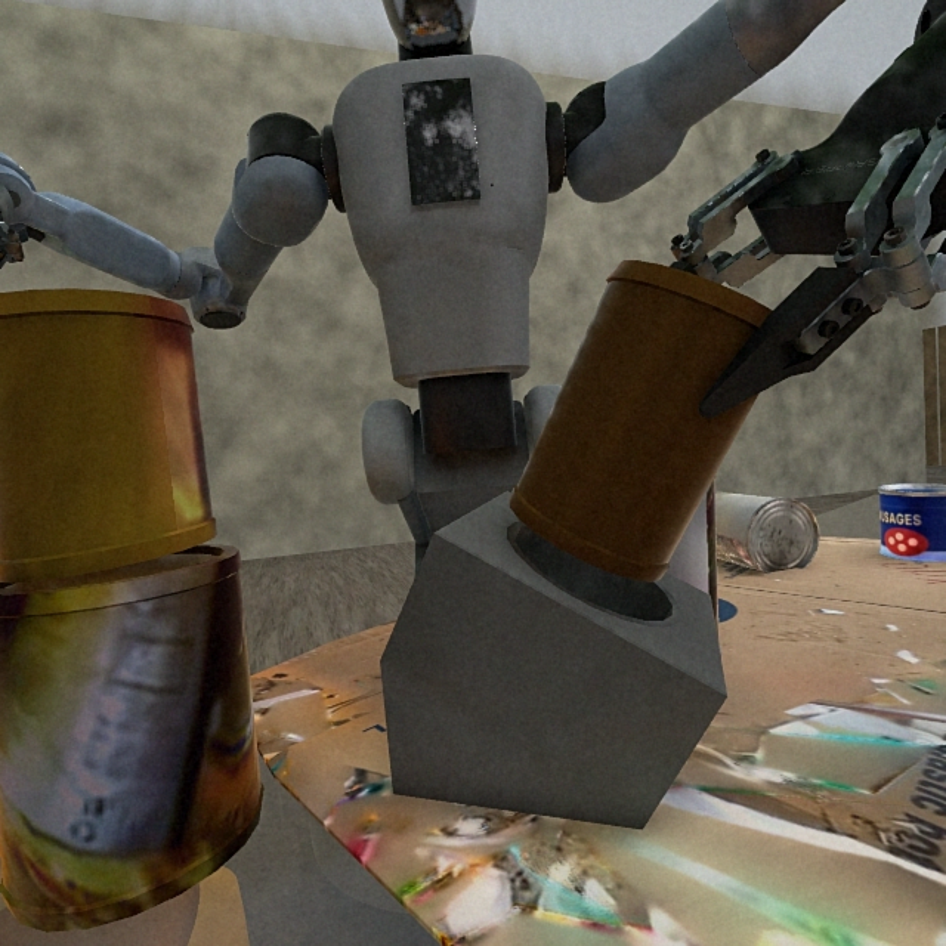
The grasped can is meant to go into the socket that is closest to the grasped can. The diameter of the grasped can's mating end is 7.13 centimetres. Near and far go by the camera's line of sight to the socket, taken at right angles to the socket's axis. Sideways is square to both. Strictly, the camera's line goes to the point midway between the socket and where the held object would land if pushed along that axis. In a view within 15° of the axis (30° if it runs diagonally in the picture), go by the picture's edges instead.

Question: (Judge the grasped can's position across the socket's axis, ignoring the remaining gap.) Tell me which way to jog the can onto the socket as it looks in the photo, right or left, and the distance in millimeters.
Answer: Right, 9.3 millimeters
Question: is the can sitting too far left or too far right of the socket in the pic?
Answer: too far left
